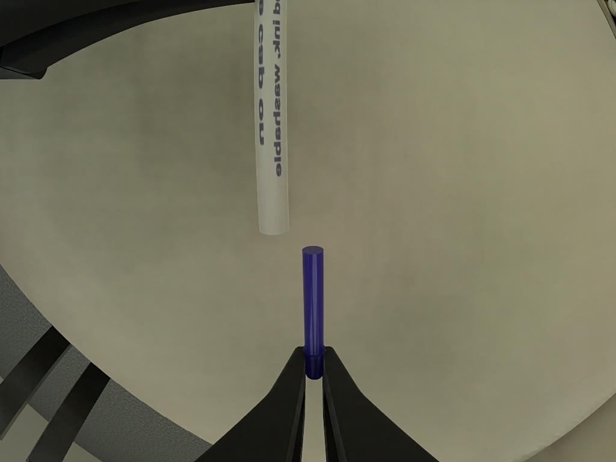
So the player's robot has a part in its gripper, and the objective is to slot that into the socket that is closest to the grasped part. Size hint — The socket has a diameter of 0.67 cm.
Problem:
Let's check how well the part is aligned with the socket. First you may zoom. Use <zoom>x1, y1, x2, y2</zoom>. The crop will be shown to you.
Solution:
<zoom>200, 180, 370, 350</zoom>
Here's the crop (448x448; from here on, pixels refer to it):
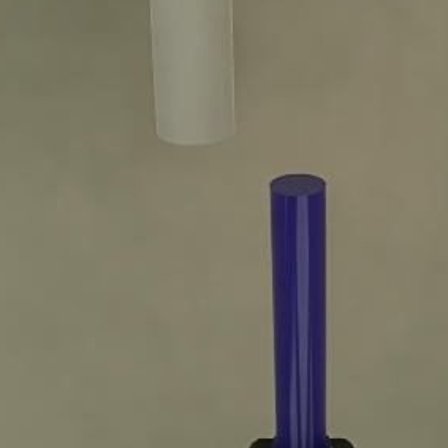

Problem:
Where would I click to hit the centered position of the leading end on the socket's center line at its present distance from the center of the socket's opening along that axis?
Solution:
(198, 180)

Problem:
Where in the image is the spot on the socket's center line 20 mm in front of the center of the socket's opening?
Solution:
(204, 294)

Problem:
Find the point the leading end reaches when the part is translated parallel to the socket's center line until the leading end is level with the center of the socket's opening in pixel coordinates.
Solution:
(297, 134)

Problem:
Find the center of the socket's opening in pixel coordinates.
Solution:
(196, 130)

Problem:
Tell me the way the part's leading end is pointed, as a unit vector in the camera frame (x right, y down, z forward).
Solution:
[-0.02, -0.94, -0.34]

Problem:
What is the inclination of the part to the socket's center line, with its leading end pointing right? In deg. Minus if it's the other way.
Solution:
-0.9

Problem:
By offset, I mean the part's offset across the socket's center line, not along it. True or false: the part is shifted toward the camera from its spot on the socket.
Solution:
True

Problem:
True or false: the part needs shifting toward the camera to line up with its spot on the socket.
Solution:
False

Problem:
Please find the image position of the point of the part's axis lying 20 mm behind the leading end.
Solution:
(300, 341)

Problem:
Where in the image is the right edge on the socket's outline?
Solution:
(228, 130)

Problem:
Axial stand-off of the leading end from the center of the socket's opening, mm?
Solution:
5.7 mm

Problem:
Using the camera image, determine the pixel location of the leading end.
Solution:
(297, 184)
